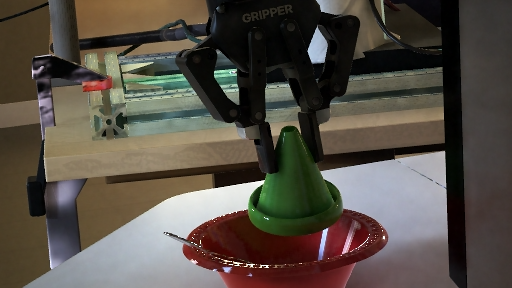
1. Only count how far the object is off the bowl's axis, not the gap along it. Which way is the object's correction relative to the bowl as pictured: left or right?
Left
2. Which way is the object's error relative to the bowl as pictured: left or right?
Right
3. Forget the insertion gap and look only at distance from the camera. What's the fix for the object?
Move it toward the camera.
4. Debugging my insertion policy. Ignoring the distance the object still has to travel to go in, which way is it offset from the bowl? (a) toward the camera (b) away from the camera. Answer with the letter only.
b
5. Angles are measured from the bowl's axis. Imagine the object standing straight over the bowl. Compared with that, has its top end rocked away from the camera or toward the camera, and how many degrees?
Toward the camera, 13 degrees.
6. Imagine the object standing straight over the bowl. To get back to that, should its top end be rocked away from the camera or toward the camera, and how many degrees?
Away from the camera, 13 degrees.
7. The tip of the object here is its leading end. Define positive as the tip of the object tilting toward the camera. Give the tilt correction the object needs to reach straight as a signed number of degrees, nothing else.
13
